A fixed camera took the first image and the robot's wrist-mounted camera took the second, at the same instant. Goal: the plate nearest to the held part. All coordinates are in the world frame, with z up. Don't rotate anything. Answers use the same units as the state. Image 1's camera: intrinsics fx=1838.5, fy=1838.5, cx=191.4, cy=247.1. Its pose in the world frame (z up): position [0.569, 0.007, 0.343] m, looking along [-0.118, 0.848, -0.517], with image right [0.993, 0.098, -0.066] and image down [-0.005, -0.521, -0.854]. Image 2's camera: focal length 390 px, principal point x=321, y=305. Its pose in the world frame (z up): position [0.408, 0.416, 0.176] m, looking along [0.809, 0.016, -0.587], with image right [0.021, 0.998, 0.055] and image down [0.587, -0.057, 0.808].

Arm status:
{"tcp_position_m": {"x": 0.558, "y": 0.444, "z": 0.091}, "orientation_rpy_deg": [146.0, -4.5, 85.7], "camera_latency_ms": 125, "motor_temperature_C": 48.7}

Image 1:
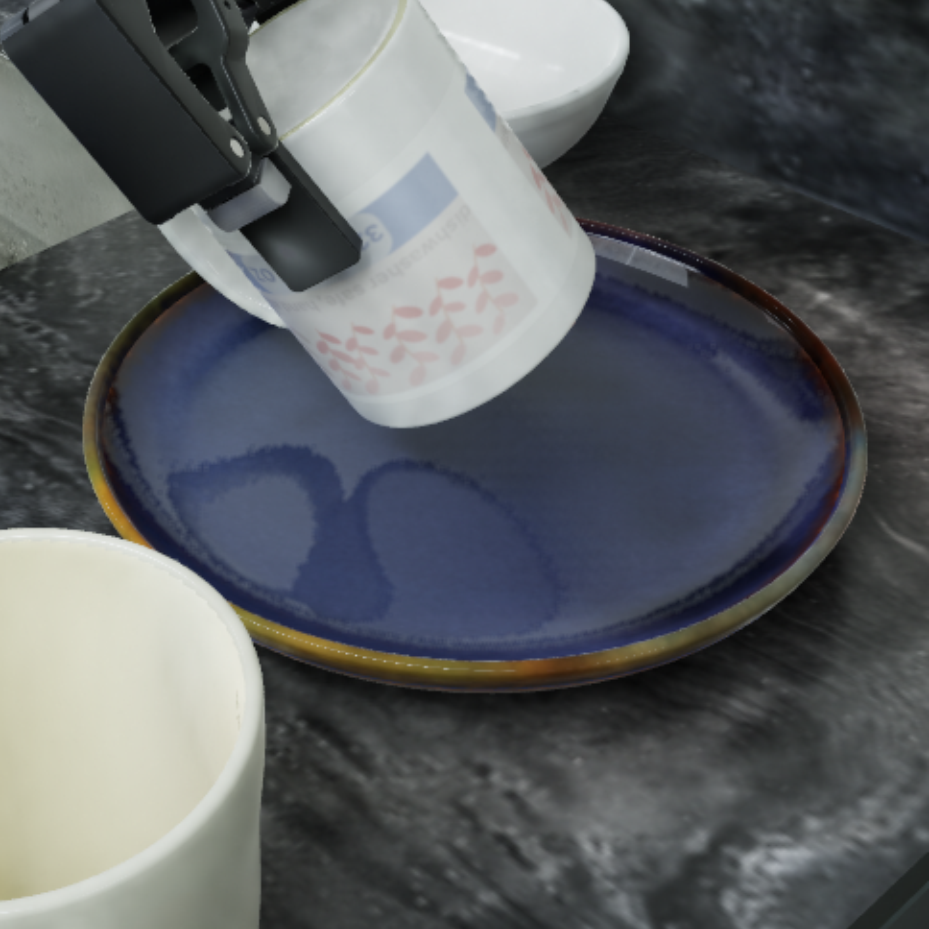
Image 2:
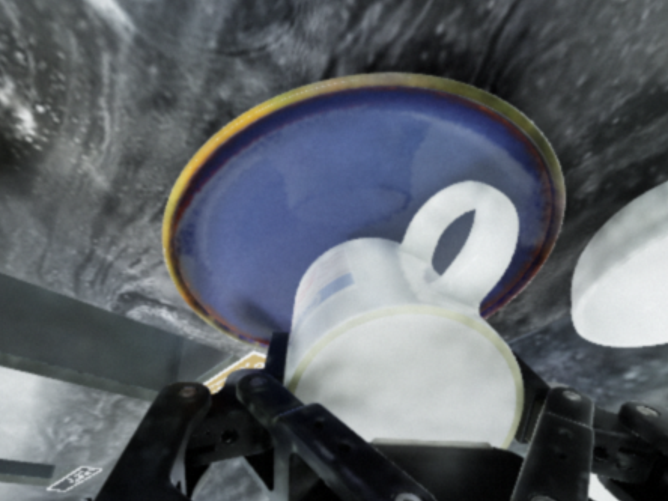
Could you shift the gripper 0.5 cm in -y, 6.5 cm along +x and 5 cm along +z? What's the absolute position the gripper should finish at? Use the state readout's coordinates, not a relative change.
{"x": 0.623, "y": 0.439, "z": 0.141}
